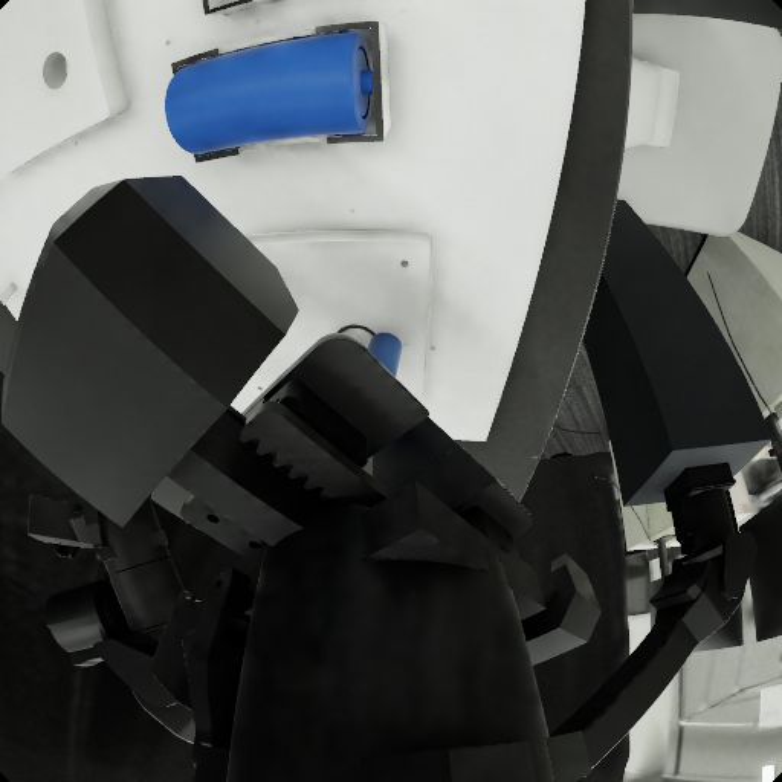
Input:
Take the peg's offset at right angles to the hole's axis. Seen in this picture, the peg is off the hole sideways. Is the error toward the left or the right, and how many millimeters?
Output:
Toward the right, 14 mm

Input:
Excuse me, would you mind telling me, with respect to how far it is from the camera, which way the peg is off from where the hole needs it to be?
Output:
Too near the camera

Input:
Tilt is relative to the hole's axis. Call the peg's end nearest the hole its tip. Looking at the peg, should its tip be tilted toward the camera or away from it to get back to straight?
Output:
toward

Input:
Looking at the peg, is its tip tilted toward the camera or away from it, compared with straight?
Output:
away
